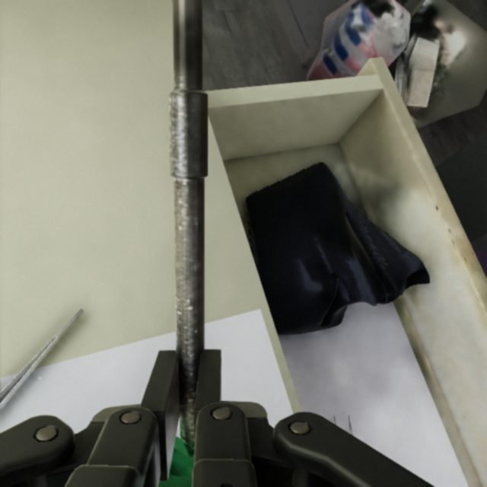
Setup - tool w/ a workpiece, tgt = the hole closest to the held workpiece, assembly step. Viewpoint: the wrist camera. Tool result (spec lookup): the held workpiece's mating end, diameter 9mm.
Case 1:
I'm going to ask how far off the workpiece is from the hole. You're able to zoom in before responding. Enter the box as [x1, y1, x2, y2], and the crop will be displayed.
[120, 317, 290, 487]
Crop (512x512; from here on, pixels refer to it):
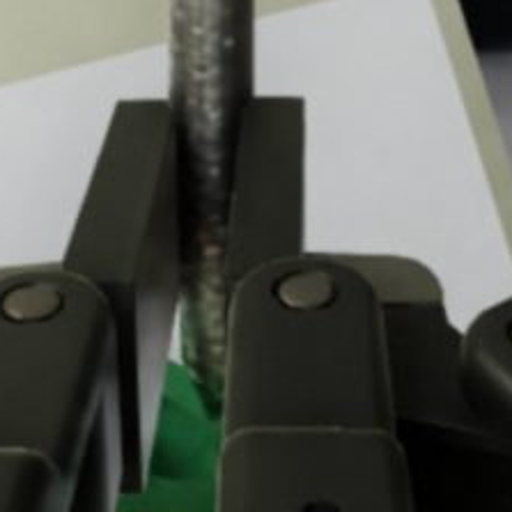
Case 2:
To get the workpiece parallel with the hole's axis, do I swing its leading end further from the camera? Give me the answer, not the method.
no
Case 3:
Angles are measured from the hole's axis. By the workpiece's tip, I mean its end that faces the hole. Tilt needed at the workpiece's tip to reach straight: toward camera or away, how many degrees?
Toward, 10°
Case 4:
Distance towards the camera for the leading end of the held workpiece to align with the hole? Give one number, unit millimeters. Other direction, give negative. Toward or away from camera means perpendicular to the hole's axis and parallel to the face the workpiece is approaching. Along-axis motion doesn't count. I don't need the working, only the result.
6.2
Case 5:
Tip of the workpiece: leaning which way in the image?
Right
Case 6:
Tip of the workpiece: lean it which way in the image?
Left
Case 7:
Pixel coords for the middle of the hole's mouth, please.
(156, 432)
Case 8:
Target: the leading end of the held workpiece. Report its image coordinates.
(213, 418)
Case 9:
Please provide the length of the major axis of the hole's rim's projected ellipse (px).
131 px
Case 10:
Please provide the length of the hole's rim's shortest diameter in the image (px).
76 px
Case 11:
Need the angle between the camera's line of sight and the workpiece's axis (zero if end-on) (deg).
53°
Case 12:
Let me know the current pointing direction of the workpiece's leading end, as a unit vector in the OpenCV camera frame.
[-0.02, 0.97, 0.22]
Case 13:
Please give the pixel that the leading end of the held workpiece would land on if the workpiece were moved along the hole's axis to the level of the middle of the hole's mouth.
(209, 426)
